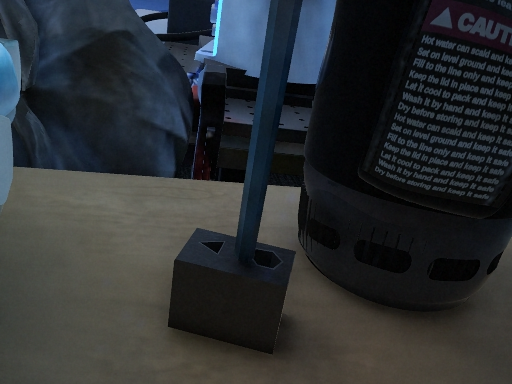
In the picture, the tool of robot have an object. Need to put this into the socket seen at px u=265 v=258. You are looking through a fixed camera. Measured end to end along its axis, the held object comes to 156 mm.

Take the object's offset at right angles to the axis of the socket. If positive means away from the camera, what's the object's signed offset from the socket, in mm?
-3.0 mm
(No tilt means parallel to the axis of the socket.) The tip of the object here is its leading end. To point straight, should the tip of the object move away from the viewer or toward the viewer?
toward
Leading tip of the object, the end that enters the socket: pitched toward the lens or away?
Away
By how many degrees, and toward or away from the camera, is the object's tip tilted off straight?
13 degrees, away from the camera.
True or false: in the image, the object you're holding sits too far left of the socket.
True
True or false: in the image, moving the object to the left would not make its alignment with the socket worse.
False
